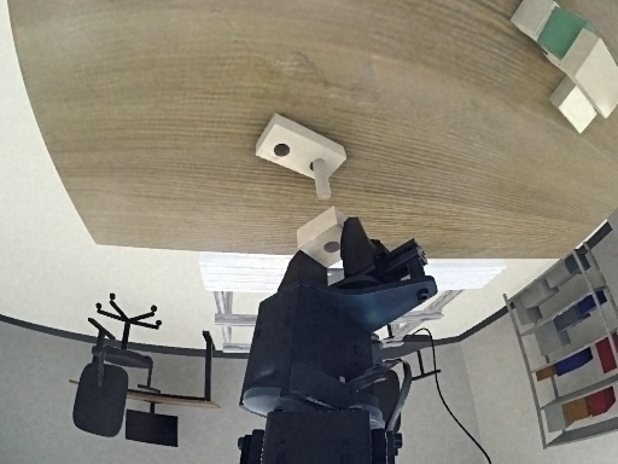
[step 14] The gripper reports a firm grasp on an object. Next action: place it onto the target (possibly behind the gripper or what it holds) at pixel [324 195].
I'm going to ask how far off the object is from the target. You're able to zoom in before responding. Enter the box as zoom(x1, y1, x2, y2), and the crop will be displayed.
zoom(260, 150, 390, 280)
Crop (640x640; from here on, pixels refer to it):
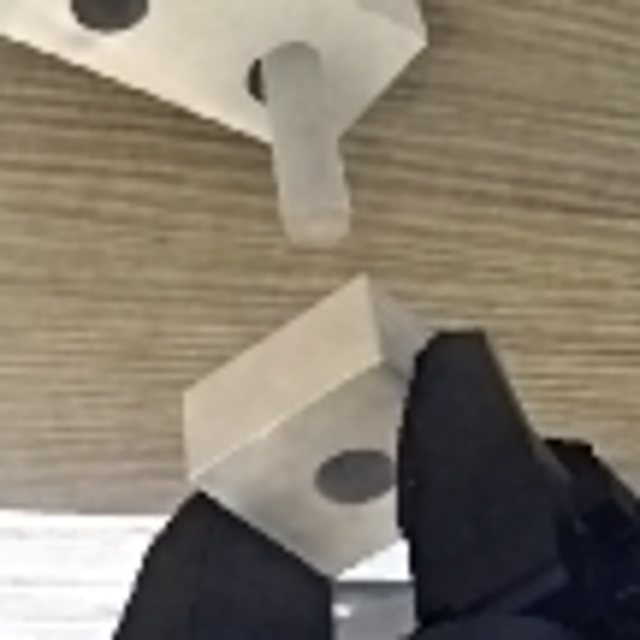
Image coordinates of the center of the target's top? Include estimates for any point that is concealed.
(319, 226)
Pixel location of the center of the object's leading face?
(340, 390)
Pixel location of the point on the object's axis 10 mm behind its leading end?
(350, 448)
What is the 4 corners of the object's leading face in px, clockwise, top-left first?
(178, 393), (365, 267), (498, 388), (320, 495)
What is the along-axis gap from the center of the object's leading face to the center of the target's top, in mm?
20.5
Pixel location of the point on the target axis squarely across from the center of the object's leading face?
(338, 344)
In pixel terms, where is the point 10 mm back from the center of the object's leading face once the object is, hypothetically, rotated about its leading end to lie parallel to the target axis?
(350, 453)
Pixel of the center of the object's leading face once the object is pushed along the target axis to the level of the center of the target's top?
(322, 273)
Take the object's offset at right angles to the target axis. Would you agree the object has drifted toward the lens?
No
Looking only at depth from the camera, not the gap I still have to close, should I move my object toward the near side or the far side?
Toward the near side.
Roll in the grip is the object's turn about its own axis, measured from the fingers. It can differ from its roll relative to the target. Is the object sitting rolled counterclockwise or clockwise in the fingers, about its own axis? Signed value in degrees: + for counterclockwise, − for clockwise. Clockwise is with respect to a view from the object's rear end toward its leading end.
-2.0
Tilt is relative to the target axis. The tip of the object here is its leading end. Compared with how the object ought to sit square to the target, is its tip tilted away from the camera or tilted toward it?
Away from the camera
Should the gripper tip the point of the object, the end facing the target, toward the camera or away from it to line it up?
Toward the camera
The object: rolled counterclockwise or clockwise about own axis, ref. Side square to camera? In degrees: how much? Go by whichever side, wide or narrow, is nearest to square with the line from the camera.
31.3° counterclockwise
